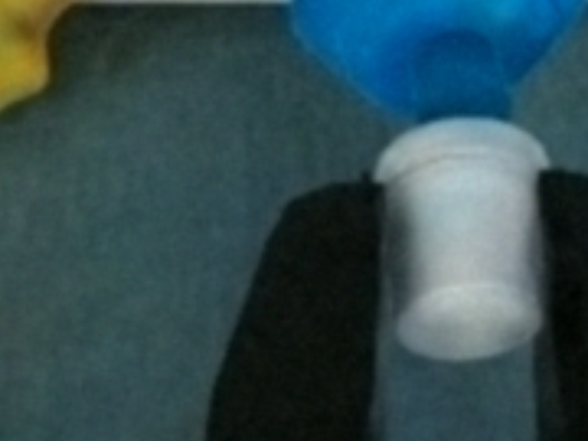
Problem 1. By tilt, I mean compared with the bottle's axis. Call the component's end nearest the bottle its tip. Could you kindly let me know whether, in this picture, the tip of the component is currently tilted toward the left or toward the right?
The tip is tilted toward the right.
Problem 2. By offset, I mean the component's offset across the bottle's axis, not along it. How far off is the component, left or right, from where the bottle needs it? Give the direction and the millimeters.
2 mm left
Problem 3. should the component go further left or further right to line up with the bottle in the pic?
further right
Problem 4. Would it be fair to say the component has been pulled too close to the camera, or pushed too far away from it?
pulled
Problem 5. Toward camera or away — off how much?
3 mm toward the camera.
